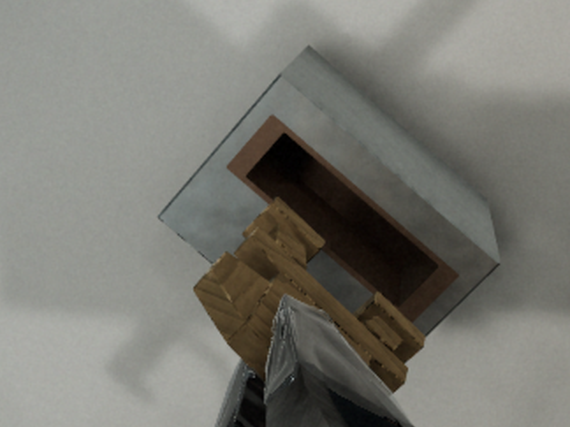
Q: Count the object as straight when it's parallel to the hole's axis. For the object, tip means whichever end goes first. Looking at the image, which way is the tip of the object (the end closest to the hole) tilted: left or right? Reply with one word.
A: right
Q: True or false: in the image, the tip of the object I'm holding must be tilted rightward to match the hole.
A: False
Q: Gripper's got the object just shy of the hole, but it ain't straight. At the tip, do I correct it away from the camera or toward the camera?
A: Away
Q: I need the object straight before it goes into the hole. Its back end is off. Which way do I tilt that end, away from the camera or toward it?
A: Toward the camera.
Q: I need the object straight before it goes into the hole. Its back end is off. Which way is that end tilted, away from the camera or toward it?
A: Away from the camera.
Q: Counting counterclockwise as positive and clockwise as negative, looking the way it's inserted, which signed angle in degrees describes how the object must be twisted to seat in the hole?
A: 2°
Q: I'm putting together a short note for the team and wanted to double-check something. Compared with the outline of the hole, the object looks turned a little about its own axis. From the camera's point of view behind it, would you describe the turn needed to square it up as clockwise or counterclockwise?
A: Counterclockwise
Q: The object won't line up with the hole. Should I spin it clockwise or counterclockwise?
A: Spin it 2° counterclockwise.
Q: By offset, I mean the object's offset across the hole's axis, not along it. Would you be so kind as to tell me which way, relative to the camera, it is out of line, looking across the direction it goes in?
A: Away from the camera
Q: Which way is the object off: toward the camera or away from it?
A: Away from the camera, 7.7 mm.
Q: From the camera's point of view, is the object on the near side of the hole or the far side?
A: The far side.
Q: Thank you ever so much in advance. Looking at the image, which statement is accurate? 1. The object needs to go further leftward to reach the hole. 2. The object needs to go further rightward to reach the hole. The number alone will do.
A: 1
